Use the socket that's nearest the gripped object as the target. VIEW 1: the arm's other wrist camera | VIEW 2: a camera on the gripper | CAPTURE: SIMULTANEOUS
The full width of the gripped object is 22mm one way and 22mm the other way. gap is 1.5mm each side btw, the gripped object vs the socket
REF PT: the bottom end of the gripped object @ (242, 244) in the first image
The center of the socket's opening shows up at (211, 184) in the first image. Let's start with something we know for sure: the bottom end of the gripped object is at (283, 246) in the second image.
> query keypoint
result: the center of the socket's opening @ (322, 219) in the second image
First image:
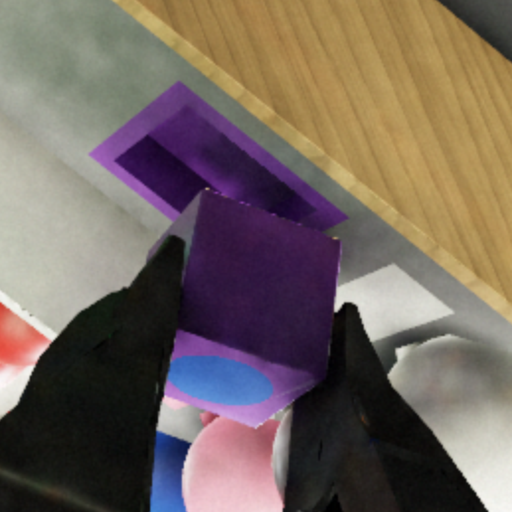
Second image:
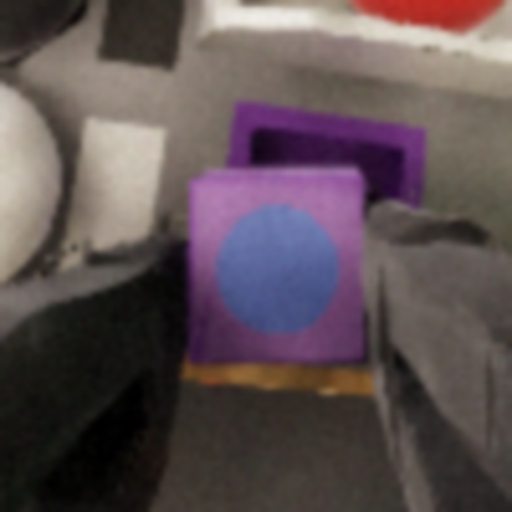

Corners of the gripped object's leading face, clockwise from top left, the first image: (203, 184), (344, 238), (277, 297), (147, 249)
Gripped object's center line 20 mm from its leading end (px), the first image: (220, 367)
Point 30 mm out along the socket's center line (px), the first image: (119, 341)
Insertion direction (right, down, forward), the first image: [0.47, -0.69, 0.54]
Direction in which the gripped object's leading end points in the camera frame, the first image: [0.21, -0.78, 0.59]
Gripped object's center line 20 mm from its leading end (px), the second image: (278, 266)
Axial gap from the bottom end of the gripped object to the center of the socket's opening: 8 mm
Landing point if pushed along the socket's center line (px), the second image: (271, 244)
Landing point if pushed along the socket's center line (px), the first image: (263, 205)

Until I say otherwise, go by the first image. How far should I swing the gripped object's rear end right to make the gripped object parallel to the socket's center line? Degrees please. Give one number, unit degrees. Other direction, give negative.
-16

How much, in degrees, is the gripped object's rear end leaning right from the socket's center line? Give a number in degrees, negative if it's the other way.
16

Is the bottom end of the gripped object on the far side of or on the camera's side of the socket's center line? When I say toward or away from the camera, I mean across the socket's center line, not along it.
Camera's side

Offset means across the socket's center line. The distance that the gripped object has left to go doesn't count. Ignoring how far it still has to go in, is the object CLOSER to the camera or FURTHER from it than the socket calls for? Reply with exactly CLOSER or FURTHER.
CLOSER

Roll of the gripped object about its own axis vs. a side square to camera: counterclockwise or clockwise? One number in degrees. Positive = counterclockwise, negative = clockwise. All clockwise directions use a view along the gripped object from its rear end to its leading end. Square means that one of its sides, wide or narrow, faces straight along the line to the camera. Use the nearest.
-20

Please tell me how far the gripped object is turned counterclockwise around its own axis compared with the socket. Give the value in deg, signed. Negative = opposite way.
9

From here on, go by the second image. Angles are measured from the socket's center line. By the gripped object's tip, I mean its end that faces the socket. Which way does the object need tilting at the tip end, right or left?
Left

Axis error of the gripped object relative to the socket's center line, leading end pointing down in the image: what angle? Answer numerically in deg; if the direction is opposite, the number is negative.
-5

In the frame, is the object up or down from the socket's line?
It's down from the line in the frame.

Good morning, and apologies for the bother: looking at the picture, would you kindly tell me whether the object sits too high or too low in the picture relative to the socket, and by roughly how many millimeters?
Too low, by 4 mm
